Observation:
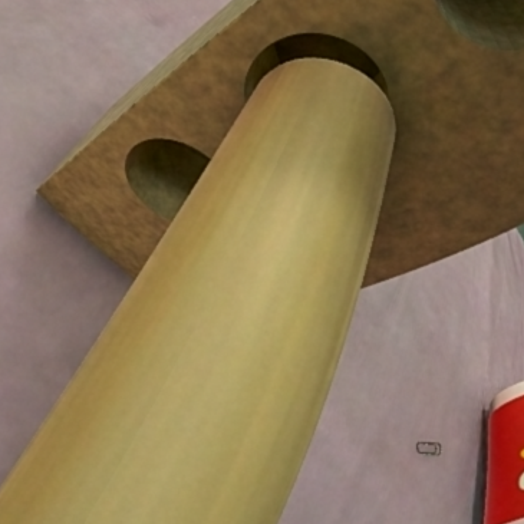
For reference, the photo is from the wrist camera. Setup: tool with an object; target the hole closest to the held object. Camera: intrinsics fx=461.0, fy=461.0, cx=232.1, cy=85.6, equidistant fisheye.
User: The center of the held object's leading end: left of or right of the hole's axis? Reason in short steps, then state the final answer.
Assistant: Leading end at [323, 118], hole at [315, 101]
Gap along the axis ≈ 3.7 mm
Pushed straight in, it lands at [326, 107]
Its miss has a component of 12.0 px right
Scale that way ≈ 5.55 px/mm
Offset = 12.0 / 5.55 = 2.2 mm
=> right

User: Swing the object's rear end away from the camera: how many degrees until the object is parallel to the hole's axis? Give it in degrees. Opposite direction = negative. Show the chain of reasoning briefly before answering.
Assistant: If it were straight, the object would be seen about 34° from end-on
It's seen about 41° from end-on
Its rear end leans 41 - 34 = 7° farther from the camera, so its leading end points closer to the camera
=> -7

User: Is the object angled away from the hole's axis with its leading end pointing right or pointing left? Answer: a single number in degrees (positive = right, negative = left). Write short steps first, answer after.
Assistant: Leading end at [323, 118]
50 mm back along its center line: [200, 397]
If it were straight, that would be at [244, 398]
The difference has a component of 43.5 px left
At about 9.76 px/mm, that's 43.5 / 9.76 = 4.5 mm
Its rear end leans asin(4.5 / 50) = 5° that way, so its leading end points right
=> 5

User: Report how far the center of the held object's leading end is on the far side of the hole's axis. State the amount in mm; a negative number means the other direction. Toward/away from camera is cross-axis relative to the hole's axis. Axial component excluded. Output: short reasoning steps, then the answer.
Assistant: Leading end at [323, 118], hole at [315, 101]
Gap along the axis ≈ 3.7 mm
Pushed straight in, it lands at [326, 107]
Its miss has a component of 3.0 px farther from the camera
Scale that way ≈ 4.7 px/mm
Offset = 3.0 / 4.7 = 0.6 mm
=> 0.6
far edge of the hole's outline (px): [301, 157]
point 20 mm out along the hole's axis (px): [295, 173]
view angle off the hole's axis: 32°
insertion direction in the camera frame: [0.29, -0.49, 0.82]
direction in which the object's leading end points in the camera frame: [0.38, -0.56, 0.74]
